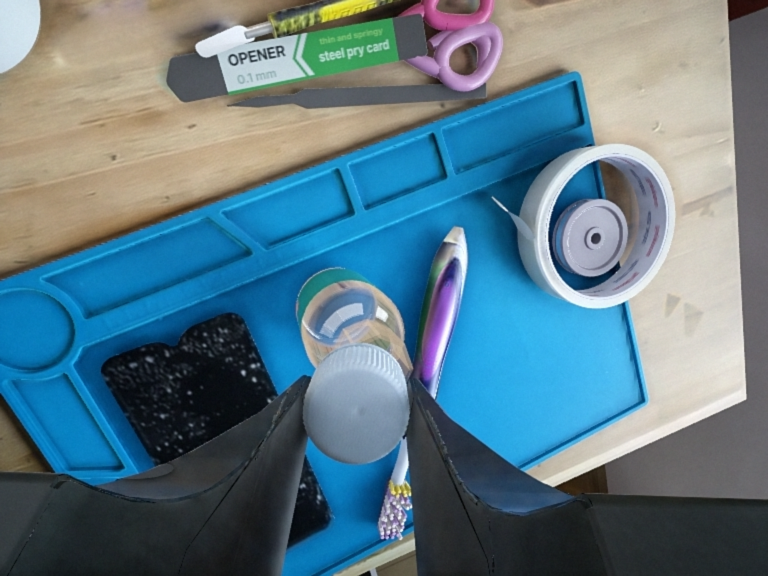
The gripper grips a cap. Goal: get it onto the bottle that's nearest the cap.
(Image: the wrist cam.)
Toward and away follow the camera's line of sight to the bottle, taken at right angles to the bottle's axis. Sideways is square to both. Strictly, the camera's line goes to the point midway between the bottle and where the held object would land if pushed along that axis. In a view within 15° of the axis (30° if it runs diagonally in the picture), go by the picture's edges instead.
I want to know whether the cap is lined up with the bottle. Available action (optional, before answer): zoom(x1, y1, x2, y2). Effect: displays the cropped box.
zoom(270, 260, 480, 470)
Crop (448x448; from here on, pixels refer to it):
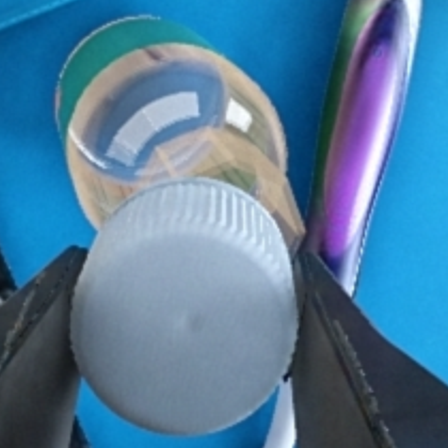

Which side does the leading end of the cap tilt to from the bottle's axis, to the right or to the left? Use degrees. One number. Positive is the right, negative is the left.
10

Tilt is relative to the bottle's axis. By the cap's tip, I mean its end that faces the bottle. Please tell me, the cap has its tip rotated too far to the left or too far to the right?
Too far to the right.

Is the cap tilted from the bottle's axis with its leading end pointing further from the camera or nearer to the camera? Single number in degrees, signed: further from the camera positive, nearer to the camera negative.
11

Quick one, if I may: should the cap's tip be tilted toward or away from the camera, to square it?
Toward

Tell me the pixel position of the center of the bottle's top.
(229, 235)

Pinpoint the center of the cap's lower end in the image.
(189, 273)

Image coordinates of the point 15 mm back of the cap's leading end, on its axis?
(185, 309)

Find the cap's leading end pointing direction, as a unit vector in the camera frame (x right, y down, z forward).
[-0.02, -0.11, 0.99]

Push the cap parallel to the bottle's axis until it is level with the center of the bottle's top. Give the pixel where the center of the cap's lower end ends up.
(182, 259)
